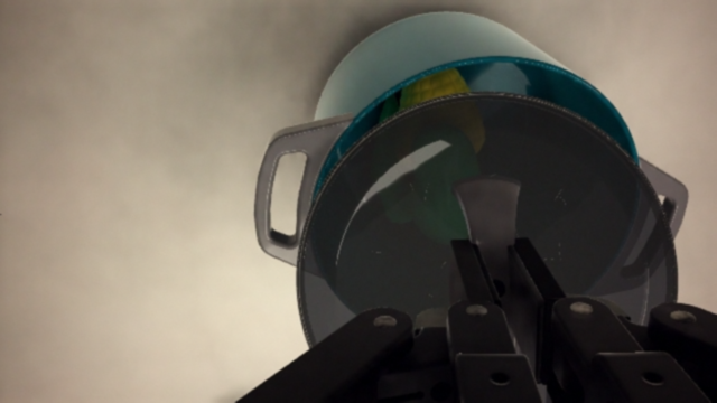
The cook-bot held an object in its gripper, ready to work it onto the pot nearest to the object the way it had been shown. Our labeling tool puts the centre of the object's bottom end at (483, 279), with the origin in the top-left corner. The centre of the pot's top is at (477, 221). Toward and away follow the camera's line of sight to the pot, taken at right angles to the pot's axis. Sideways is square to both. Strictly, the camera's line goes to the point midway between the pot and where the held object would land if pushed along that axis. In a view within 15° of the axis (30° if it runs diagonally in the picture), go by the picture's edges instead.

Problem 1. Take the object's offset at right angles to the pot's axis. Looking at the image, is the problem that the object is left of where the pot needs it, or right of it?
It's left of it.
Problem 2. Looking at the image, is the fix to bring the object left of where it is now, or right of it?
The fix is to bring it right.
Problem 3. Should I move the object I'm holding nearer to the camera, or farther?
I should move it nearer.
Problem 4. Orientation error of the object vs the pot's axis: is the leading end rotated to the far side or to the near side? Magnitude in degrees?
Far side, 30°
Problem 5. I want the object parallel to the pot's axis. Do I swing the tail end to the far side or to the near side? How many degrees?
Far side, 30°
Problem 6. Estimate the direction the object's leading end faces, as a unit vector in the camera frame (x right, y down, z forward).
[0.04, 0.00, 1.00]
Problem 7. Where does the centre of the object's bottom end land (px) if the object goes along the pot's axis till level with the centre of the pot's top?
(462, 231)
